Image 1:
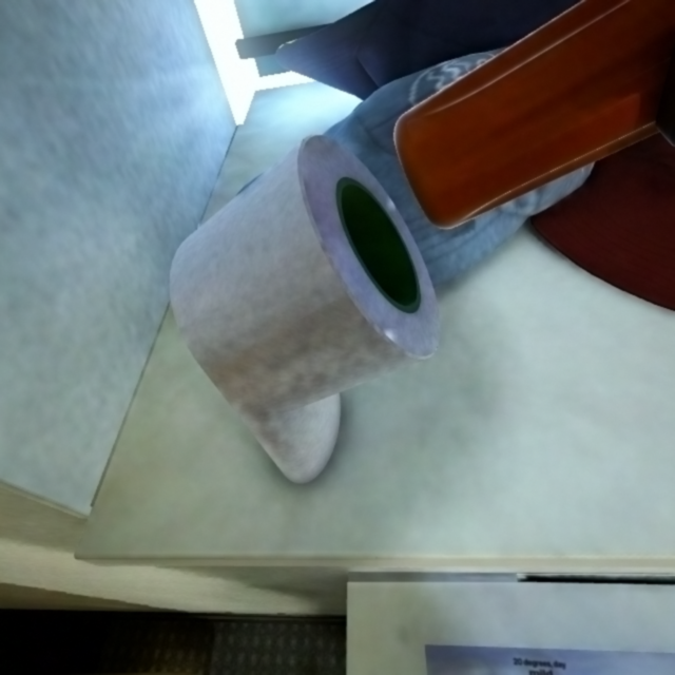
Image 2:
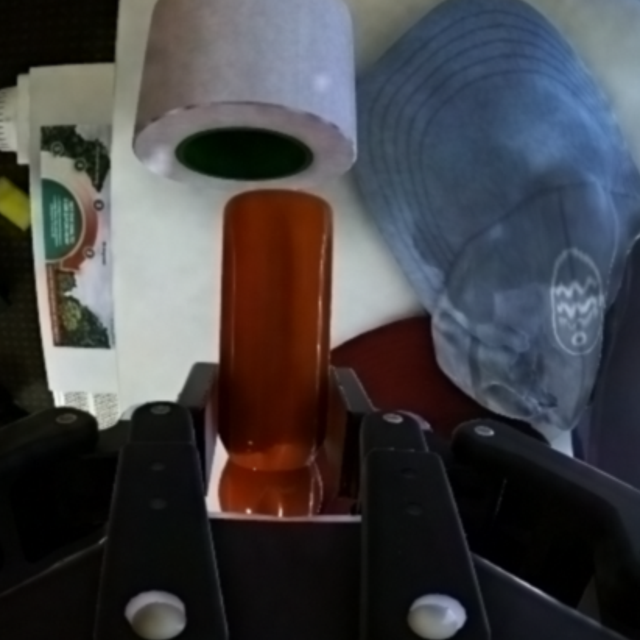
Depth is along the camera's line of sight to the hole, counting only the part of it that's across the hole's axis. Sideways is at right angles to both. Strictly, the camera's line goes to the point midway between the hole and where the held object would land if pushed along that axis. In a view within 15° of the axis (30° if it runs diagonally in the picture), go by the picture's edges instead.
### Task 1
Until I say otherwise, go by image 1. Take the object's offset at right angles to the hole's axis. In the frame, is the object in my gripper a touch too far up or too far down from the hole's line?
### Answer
up

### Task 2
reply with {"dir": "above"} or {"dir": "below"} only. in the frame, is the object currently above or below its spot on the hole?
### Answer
{"dir": "above"}

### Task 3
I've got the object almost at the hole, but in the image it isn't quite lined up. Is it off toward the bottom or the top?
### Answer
top

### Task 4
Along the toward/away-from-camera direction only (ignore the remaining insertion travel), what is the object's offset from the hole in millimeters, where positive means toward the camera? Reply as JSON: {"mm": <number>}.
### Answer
{"mm": -5.2}

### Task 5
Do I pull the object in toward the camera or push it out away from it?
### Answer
Pull it in toward the camera, 5.2 mm.

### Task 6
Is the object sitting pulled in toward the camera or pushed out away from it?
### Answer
Pushed out away from the camera, 5.2 mm.

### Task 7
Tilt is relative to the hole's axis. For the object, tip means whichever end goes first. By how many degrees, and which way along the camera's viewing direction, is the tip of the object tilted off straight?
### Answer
4° toward the camera

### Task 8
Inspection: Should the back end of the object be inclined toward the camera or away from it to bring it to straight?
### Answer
The back end should be inclined 4° toward the camera.

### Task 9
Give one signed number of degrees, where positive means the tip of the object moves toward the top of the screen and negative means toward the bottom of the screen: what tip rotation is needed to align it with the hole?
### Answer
-4

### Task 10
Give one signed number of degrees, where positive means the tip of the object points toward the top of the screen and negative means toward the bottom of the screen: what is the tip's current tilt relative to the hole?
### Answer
4
